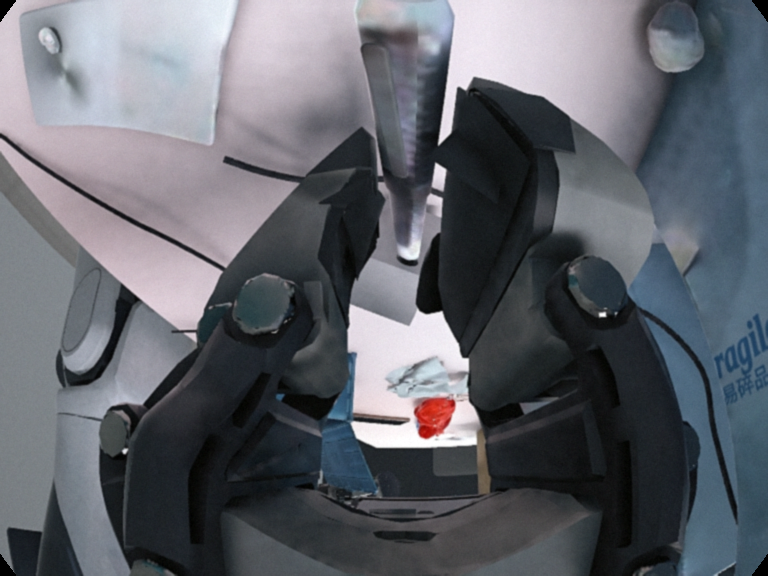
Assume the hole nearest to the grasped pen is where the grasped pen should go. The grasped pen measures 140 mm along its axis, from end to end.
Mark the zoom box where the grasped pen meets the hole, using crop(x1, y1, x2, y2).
crop(350, 180, 460, 290)
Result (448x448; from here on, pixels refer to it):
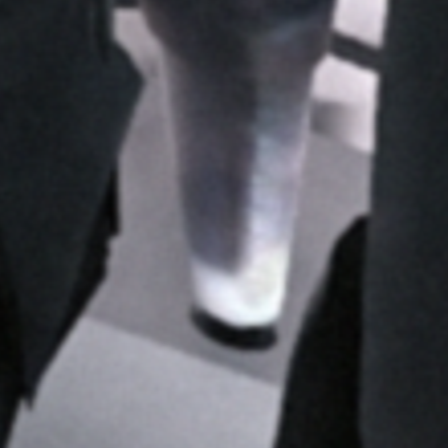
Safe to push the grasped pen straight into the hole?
No. Tilt the grasped pen's rear end 4 degrees to the right and 28 degrees away from the viewer, pivoting on its leading end. Then slide it straight in.
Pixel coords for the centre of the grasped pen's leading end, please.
(236, 315)
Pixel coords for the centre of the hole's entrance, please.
(233, 325)
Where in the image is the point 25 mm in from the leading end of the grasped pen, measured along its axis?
(235, 264)
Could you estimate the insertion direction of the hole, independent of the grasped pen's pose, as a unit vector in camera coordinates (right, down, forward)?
[-0.14, 0.54, 0.83]
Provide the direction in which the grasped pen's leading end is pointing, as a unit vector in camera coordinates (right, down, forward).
[0.08, 0.12, 0.99]
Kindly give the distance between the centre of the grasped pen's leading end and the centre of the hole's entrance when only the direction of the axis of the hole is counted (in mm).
2.2
